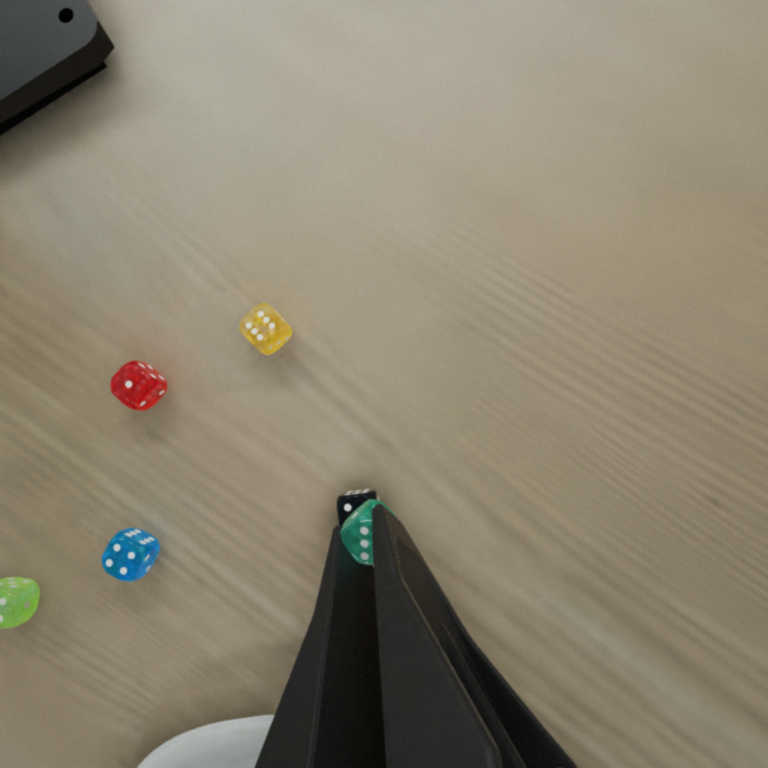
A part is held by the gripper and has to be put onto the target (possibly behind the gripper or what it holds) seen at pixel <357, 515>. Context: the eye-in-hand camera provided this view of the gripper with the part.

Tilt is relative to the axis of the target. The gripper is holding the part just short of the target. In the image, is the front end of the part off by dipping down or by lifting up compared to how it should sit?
up
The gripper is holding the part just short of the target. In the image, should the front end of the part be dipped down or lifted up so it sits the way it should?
down
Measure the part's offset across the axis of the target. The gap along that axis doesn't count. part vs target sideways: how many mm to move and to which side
7.2 mm, left
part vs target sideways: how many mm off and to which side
7.2 mm, right
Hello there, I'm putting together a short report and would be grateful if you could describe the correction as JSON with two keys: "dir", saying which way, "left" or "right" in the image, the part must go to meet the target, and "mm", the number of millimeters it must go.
{"dir": "left", "mm": 7.2}
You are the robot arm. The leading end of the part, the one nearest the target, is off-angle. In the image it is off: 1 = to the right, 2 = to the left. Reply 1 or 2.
1
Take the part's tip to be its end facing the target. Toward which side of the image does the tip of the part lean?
Right
